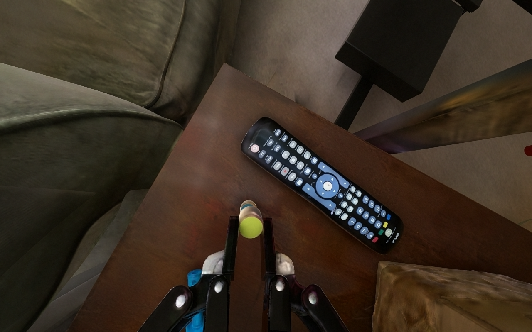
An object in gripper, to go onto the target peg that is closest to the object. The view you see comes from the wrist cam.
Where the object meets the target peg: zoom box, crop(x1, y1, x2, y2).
crop(210, 170, 310, 270)
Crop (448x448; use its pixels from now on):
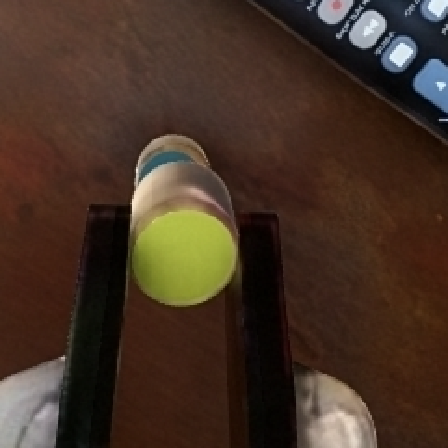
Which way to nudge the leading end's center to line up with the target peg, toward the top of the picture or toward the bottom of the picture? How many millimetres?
Down, 1.8 mm
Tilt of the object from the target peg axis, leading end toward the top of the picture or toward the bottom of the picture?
Up
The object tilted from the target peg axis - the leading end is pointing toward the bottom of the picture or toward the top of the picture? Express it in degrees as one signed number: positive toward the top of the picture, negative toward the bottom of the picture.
11
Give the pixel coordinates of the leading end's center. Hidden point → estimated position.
(181, 207)
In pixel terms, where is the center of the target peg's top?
(174, 183)
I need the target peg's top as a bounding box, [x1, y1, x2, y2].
[135, 144, 213, 223]
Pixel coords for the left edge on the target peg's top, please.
(134, 184)
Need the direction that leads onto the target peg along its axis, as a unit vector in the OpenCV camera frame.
[-0.13, 0.08, 0.99]
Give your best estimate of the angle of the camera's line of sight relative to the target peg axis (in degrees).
10 deg
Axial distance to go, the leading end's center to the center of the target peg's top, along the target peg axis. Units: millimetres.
Hard to tell from nearly end-on: about 26 to 46 mm. A look from the side would help.
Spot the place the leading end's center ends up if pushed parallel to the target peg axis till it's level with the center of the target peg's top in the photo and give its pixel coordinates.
(175, 175)
